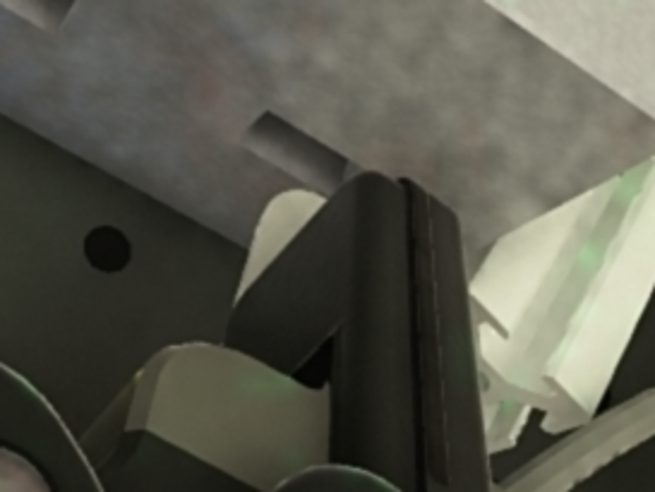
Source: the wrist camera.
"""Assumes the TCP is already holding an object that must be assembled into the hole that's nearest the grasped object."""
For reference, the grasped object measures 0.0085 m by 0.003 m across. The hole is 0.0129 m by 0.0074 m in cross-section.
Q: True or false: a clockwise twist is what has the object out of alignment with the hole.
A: False

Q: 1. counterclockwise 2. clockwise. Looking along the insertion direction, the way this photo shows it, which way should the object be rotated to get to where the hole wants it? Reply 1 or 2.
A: 2

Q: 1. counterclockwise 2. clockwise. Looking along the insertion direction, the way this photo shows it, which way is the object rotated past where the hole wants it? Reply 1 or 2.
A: 1

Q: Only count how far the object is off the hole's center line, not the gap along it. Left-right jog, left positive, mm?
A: 2.1 mm

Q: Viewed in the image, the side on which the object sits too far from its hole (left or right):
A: Right
